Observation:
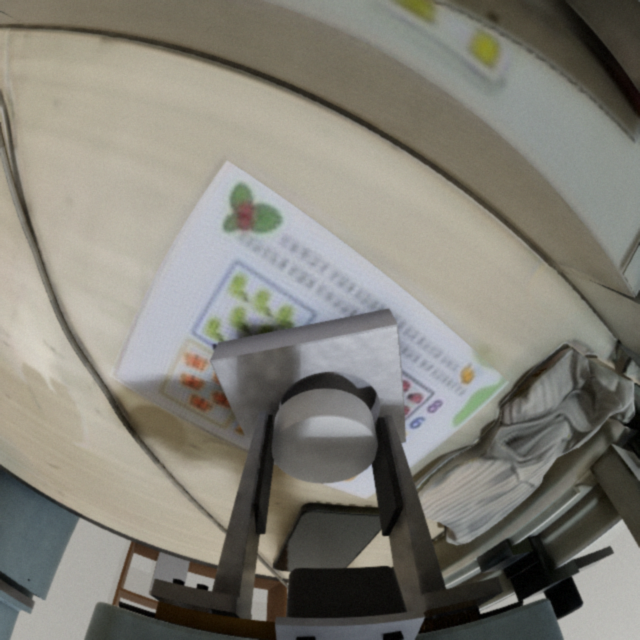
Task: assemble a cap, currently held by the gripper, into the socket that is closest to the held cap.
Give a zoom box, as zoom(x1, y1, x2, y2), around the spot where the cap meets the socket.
zoom(230, 300, 420, 490)
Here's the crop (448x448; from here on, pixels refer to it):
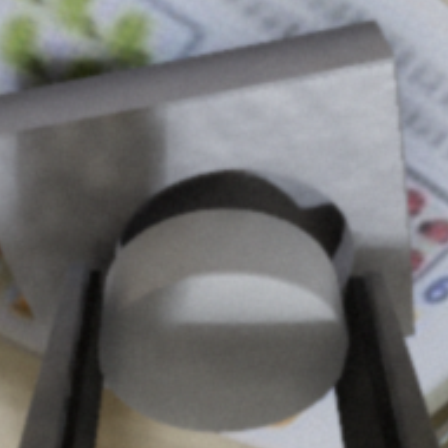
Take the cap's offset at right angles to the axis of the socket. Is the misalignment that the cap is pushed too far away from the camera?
Yes
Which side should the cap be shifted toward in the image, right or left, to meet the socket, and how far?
Right, 4 mm
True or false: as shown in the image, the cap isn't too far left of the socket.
False
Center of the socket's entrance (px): (235, 265)
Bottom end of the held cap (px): (221, 298)
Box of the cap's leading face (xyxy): [105, 208, 335, 371]
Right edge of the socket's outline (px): (354, 254)
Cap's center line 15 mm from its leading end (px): (223, 347)
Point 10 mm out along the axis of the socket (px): (238, 296)
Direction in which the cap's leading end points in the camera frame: [-0.02, -0.44, 0.90]
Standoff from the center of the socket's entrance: 5 mm
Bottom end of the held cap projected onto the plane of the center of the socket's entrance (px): (220, 282)
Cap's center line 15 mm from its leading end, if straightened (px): (224, 348)
